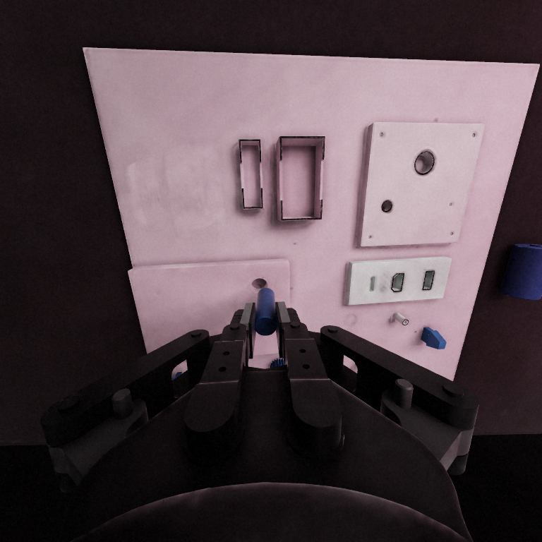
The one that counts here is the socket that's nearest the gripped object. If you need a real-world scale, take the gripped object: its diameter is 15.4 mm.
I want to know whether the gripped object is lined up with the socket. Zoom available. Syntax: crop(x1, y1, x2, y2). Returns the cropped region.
crop(210, 240, 310, 340)
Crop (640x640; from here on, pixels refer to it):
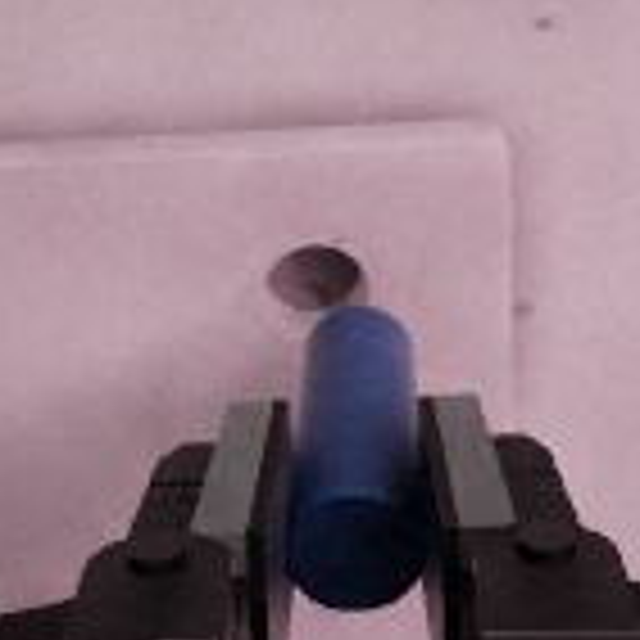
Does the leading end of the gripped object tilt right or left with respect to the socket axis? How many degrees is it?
right, 5 deg
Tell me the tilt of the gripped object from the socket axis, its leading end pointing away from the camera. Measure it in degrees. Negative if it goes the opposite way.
-1
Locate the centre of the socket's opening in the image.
(316, 295)
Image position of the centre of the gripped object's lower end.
(359, 355)
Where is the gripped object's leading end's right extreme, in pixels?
(414, 347)
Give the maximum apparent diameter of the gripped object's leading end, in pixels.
111 px
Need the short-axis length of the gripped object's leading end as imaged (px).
100 px
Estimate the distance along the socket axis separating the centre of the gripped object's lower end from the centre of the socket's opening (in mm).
23 mm
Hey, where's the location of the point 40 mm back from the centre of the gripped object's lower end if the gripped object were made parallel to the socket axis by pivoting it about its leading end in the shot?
(388, 498)
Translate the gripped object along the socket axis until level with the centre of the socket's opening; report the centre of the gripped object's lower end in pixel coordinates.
(347, 297)
